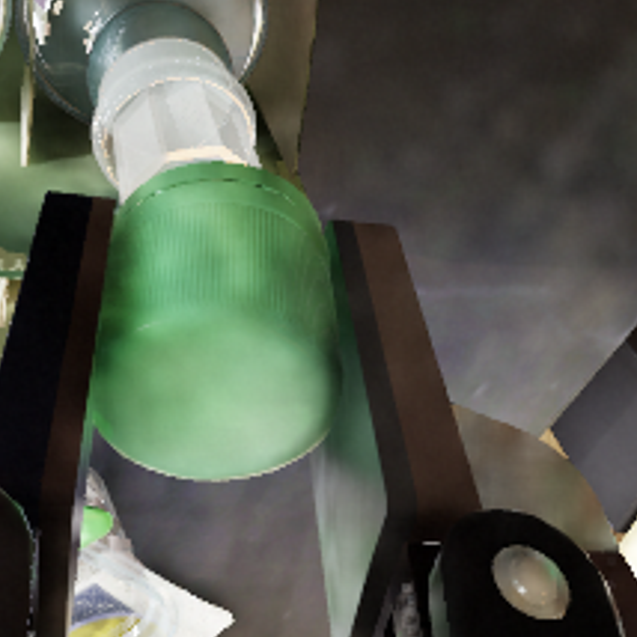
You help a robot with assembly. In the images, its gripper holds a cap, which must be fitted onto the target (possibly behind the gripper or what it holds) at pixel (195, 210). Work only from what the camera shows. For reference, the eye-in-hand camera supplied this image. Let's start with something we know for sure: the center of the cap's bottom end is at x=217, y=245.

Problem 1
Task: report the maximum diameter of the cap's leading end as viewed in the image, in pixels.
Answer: 213

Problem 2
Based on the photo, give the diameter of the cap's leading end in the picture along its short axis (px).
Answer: 160

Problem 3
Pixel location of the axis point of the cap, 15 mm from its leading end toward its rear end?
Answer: x=216, y=344

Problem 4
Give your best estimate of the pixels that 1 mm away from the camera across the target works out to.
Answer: 6.1

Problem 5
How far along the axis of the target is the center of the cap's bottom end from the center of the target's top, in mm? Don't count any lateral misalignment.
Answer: 14.4 mm

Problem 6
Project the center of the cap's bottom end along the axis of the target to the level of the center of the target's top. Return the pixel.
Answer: x=198, y=179

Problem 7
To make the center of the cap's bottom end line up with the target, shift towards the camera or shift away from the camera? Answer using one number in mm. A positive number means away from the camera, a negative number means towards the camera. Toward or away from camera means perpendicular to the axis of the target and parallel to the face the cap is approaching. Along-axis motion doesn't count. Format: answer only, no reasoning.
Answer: 4.7

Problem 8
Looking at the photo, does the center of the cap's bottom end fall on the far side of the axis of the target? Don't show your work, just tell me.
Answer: No

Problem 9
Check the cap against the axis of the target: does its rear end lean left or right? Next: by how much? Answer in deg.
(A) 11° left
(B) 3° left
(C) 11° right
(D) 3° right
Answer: A
